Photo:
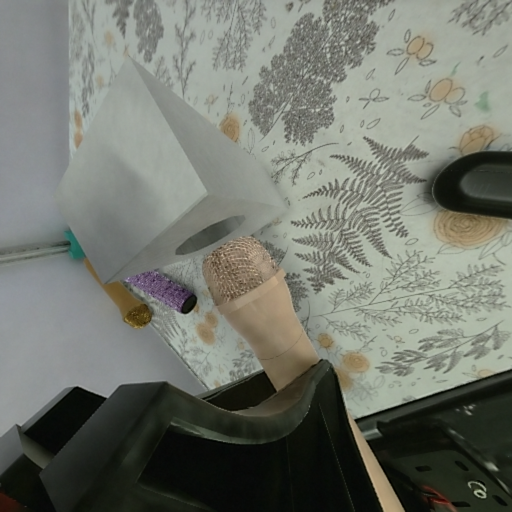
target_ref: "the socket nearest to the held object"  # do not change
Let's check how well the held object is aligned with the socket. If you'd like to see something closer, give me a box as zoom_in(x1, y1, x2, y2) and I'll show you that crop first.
zoom_in(130, 150, 440, 460)
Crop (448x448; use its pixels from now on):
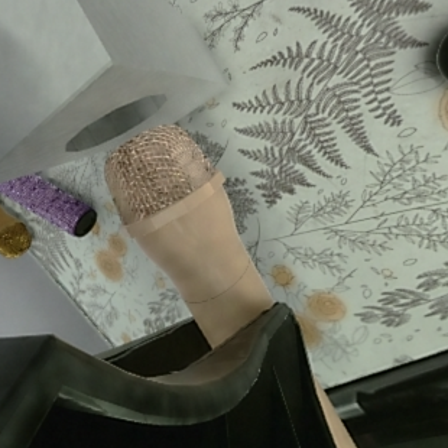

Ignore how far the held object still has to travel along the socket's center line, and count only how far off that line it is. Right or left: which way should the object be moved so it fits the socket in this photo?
left

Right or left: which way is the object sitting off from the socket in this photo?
right

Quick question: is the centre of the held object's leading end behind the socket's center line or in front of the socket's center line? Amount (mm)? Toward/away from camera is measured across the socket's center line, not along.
Can't tell exactly from this view: probably between 11 mm in front and 2 mm behind. I'd look again from closer, or from another side.

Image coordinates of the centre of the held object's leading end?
(135, 135)

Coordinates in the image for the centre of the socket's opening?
(119, 124)

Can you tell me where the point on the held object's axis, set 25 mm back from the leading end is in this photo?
(163, 183)

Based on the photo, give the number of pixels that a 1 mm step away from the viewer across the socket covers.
0.5

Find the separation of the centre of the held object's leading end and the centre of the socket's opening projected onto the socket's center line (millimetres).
9

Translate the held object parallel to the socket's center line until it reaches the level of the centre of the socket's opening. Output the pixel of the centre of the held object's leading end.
(125, 118)
